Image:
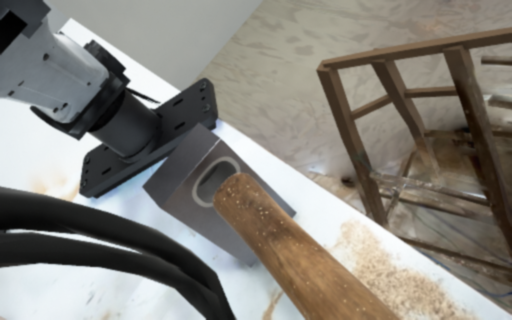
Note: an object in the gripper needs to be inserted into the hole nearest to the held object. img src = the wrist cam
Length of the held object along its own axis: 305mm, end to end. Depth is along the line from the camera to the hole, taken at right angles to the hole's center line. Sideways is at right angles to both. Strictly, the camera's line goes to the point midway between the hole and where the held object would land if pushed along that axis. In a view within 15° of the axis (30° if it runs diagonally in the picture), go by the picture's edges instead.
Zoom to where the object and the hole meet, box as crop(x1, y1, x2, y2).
crop(140, 100, 360, 320)
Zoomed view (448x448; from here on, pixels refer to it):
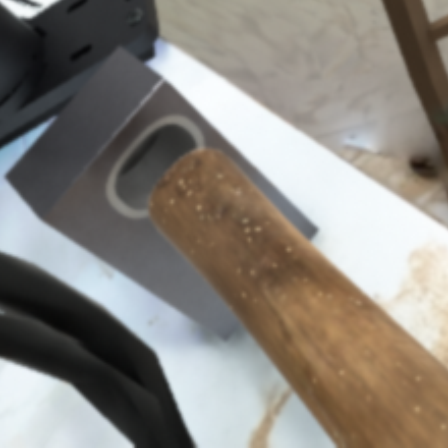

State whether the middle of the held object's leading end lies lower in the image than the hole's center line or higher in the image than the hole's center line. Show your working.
Leading end at (185, 184), hole at (156, 167)
Gap along the axis ≈ 17.2 mm
Pushed straight in, it lands at (157, 160)
Its miss has a component of 5.6 px toward the top of the picture
Scale that way ≈ 3.06 px/mm
Offset = 5.6 / 3.06 = 1.8 mm
Final answer: Higher

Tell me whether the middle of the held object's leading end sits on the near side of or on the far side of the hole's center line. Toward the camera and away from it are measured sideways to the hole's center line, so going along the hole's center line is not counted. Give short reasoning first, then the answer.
Leading end at (185, 184), hole at (156, 167)
Gap along the axis ≈ 17.2 mm
Pushed straight in, it lands at (157, 160)
Its miss has a component of 3.6 px to the near side
Scale that way ≈ 2.27 px/mm
Offset = 3.6 / 2.27 = 1.6 mm
Final answer: Near side

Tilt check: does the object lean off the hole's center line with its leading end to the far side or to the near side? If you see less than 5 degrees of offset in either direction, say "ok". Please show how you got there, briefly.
If it were straight, the object would be seen about 44° from end-on
It's seen about 36° from end-on
Its rear end leans 44 - 36 = 8° to the near side, so its leading end points to the far side
Final answer: Far side

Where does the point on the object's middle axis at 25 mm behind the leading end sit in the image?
(219, 222)

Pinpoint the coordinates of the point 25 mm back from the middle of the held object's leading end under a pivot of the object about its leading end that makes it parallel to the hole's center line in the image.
(230, 223)
